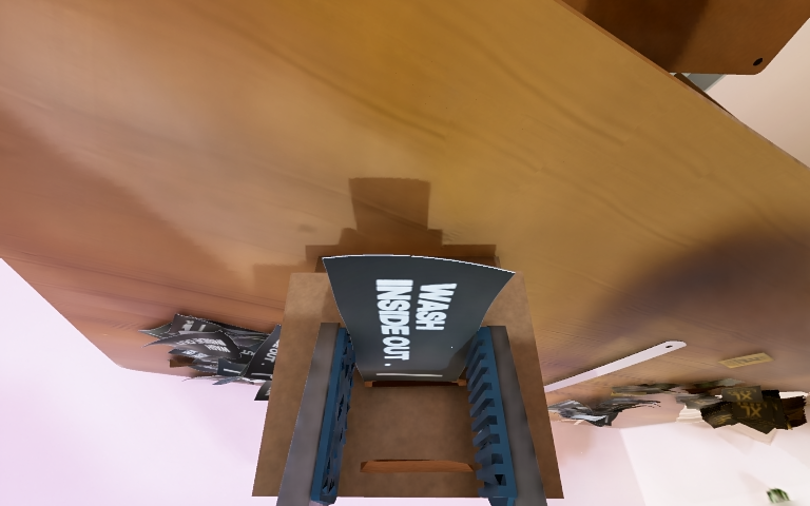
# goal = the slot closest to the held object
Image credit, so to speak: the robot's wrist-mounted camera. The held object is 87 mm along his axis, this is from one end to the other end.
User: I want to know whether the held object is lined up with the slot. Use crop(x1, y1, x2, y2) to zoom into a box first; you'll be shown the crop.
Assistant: crop(260, 166, 600, 506)
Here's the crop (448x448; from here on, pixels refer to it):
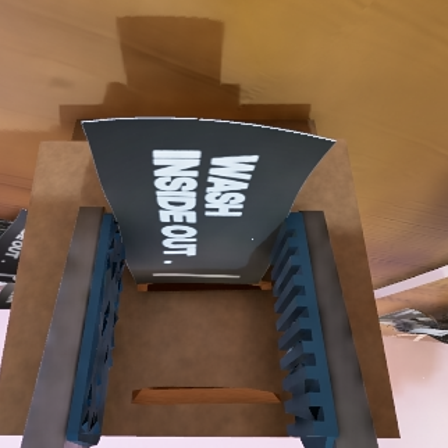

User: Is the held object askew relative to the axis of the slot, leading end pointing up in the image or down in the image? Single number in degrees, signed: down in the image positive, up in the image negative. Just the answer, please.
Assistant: 12
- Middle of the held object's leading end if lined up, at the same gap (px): [204, 283]
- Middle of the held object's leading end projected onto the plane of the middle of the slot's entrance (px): [197, 283]
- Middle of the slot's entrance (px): [204, 283]
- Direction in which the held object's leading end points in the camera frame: [0.00, 0.62, 0.79]
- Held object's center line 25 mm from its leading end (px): [198, 257]
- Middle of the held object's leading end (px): [197, 283]

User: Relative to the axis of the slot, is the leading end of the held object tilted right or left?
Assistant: Left

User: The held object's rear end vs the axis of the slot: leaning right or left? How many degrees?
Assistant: Right, 2°
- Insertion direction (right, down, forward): [0.03, 0.44, 0.90]
